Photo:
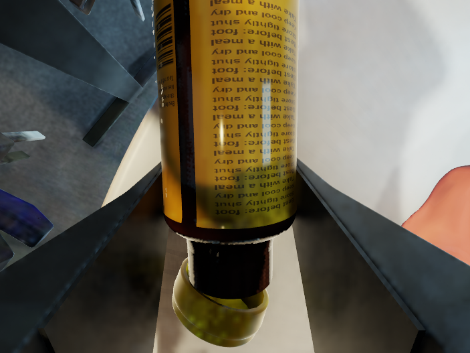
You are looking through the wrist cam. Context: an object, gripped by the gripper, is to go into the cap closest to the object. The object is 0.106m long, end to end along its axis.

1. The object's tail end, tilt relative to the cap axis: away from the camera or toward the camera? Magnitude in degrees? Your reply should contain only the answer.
Toward, 8°
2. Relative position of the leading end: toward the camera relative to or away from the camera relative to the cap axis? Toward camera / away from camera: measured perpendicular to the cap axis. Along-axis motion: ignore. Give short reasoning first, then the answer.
Leading end at (230, 270), cap at (225, 279)
Gap along the axis ≈ 8.7 mm
Pushed straight in, it lands at (222, 290)
Its miss has a component of 11.7 px toward the camera
Scale that way ≈ 1.25 px/mm
Offset = 11.7 / 1.25 = 9.4 mm
So: Toward
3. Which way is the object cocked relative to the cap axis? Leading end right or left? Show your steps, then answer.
Leading end at (230, 270)
50 mm back along its center line: (228, 144)
If it were straight, that would be at (273, 151)
The difference has a component of 43.5 px left
At about 2.65 px/mm, that's 43.5 / 2.65 = 16.4 mm
Its tail end leans asin(16.4 / 50) = 19° that way, so its leading end points right
So: Right
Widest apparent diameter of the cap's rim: 84 px
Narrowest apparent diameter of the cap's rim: 42 px
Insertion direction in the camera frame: [-0.33, 0.94, 0.06]
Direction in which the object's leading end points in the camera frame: [0.02, 0.99, 0.12]
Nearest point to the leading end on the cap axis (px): (231, 260)
